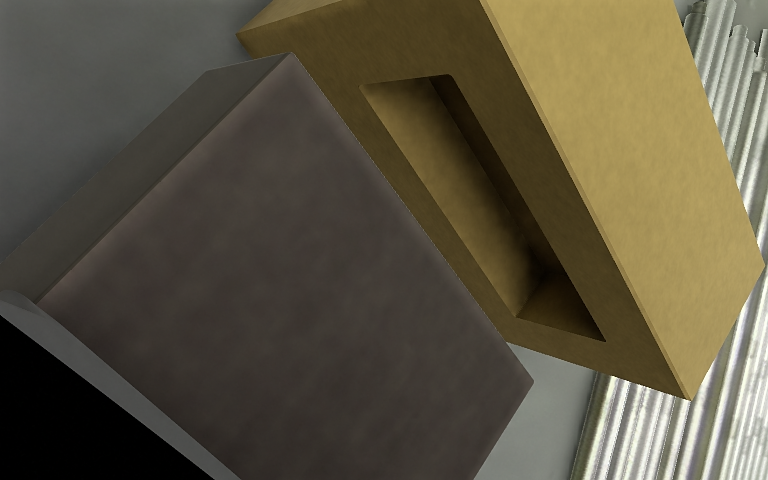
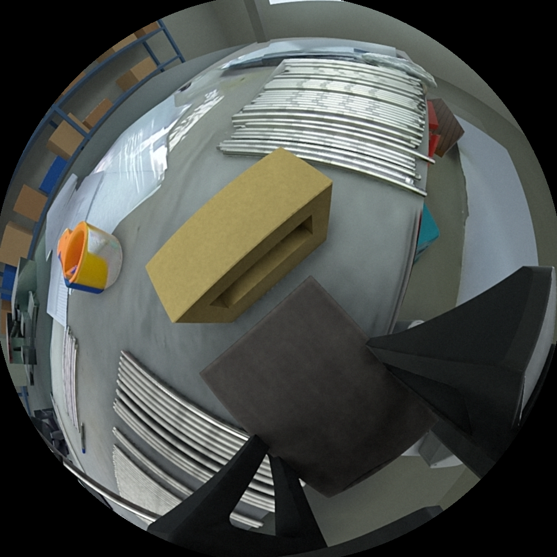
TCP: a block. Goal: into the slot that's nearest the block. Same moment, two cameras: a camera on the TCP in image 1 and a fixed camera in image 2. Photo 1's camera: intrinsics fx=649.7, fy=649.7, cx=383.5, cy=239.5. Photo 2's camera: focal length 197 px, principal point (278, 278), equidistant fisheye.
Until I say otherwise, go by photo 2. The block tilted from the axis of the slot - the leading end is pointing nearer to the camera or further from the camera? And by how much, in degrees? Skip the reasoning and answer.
further, 1°
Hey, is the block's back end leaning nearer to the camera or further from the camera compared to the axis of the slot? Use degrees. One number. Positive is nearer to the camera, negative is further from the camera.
1
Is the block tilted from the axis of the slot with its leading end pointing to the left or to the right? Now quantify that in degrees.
left, 1°
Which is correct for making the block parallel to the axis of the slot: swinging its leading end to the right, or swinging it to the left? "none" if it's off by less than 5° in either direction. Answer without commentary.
none
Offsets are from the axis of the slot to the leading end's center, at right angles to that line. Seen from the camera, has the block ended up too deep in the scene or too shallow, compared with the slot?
Too shallow
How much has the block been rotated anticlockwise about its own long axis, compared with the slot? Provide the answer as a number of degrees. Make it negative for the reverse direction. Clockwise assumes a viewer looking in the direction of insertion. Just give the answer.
0
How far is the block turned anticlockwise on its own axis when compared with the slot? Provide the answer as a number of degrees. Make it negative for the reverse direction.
0
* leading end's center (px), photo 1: (385, 237)
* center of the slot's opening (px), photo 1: (489, 221)
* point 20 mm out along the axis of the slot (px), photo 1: (431, 295)
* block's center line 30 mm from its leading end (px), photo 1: (261, 390)
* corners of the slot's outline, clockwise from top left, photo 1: (356, 85), (450, 73), (607, 342), (513, 316)
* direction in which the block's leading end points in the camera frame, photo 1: [0.59, -0.73, 0.35]
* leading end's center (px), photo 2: (257, 328)
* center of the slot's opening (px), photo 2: (265, 266)
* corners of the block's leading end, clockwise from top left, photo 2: (197, 373), (310, 274), (311, 285), (221, 364)
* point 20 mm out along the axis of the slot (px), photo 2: (289, 292)
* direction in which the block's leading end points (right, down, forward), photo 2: [-0.65, -0.71, 0.28]
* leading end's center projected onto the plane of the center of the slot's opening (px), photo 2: (228, 290)
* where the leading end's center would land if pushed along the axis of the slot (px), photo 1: (472, 133)
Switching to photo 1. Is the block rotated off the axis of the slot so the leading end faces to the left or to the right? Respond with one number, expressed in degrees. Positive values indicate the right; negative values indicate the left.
-1
